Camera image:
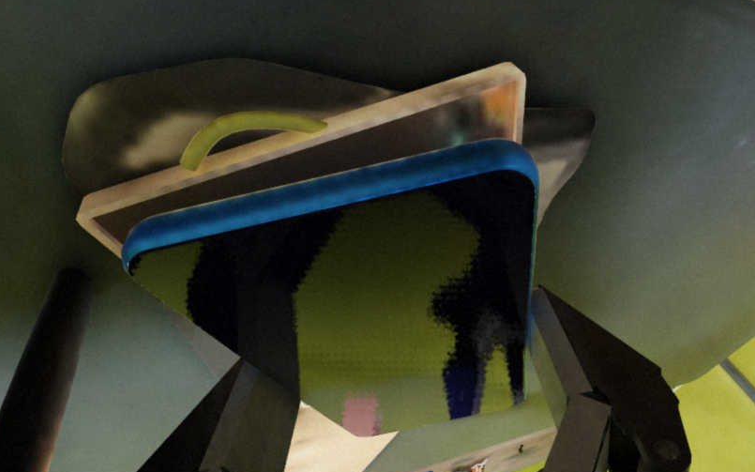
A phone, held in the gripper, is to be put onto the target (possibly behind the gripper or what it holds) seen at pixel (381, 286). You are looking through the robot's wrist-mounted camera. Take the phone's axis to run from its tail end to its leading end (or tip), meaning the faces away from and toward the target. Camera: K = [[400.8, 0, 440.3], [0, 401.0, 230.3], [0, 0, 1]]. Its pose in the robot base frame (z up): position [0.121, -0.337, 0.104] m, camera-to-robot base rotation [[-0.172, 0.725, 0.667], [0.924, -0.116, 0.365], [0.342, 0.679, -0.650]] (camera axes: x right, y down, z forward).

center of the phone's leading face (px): x=402, y=337

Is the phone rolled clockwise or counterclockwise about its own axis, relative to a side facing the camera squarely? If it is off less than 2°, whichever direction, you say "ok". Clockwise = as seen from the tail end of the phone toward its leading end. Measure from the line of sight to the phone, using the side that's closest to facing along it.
counterclockwise
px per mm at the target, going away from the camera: 1.7
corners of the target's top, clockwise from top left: x=85, y=215, x=516, y=76, x=514, y=318, x=306, y=403

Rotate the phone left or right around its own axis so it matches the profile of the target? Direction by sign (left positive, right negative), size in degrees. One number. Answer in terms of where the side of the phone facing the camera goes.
-1

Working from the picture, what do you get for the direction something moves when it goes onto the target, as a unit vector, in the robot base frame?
[0.00, 0.00, -1.00]
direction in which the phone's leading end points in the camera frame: [-0.15, -0.76, 0.64]
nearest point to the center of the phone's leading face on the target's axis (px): x=398, y=339
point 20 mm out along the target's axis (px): x=396, y=333

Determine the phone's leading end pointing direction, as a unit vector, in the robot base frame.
[-0.10, 0.19, -0.98]

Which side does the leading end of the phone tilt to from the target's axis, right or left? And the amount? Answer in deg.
12° right

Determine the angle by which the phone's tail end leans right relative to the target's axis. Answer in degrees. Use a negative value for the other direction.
-12
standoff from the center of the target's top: 22.4 mm

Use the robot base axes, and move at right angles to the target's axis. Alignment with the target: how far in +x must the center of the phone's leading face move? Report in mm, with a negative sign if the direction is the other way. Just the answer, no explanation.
0.6

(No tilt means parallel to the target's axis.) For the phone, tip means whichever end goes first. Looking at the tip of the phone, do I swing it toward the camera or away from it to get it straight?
Away

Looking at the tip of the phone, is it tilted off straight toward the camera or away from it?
Toward
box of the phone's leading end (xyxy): [107, 126, 530, 420]
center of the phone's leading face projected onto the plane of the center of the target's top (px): x=385, y=284
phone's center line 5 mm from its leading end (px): x=404, y=352
